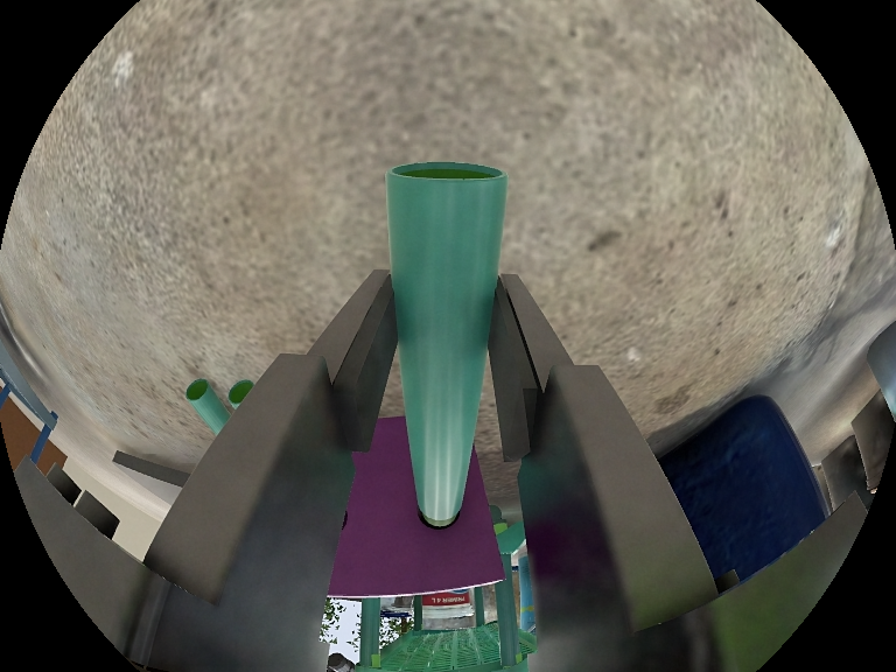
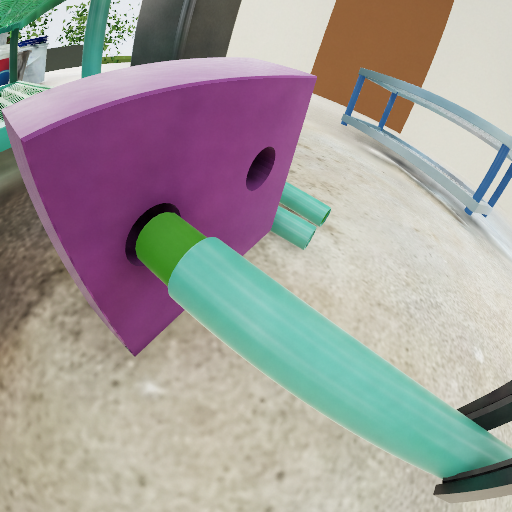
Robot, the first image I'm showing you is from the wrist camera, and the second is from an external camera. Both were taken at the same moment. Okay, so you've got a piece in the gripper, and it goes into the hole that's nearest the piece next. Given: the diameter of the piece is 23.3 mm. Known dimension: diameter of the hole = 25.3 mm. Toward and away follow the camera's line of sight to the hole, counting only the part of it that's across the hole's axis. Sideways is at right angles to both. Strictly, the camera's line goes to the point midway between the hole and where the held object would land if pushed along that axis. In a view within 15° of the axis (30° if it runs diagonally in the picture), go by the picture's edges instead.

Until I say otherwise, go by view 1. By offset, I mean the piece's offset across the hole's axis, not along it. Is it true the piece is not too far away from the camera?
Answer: Yes
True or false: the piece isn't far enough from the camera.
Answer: True
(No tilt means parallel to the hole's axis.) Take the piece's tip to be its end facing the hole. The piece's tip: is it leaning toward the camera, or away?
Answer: toward
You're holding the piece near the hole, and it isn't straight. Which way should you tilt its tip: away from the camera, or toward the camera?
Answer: away
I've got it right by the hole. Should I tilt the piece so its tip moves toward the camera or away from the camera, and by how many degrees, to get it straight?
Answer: Tip away from the camera, 3°
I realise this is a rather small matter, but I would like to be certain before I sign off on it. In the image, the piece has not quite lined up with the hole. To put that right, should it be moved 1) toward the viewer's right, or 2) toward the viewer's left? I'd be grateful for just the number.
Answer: 2
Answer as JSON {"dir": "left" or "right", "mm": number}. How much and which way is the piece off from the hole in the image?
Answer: {"dir": "right", "mm": 0.7}
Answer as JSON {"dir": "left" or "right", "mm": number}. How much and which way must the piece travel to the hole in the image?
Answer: {"dir": "left", "mm": 0.7}
